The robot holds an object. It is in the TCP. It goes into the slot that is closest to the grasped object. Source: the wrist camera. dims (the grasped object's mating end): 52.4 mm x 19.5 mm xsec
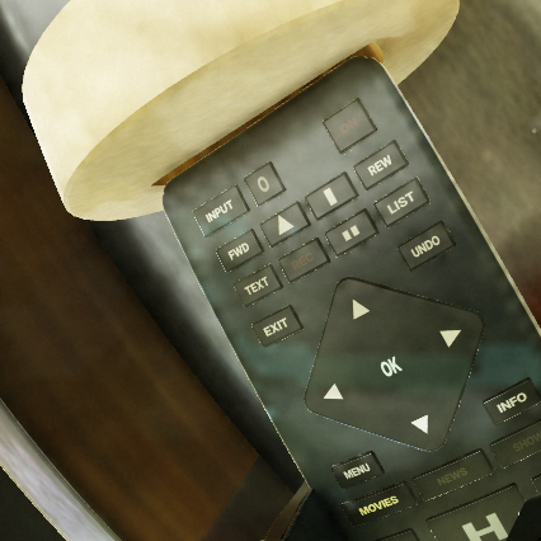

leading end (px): (271, 124)
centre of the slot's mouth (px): (272, 122)
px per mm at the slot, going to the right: 4.7
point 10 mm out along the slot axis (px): (295, 163)
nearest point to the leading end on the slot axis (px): (276, 128)
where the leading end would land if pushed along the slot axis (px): (268, 118)
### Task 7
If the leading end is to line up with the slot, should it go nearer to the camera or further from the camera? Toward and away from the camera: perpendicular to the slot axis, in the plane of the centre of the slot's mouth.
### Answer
further
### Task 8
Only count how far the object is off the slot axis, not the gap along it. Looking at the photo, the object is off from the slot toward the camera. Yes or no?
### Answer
Yes
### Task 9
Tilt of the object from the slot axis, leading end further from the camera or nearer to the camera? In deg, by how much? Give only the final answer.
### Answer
further, 3°
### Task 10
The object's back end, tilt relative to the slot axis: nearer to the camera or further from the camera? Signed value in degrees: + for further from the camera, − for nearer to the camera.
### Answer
-3
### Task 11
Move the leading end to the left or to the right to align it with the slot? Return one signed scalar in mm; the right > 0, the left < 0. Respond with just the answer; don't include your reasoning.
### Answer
+0.4
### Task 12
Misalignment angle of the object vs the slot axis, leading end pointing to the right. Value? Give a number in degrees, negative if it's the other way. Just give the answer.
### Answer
0
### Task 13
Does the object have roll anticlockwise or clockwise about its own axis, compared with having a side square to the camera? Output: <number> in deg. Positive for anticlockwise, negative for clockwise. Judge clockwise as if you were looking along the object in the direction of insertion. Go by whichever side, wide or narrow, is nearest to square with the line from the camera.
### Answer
+18
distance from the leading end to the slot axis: 4.7 mm
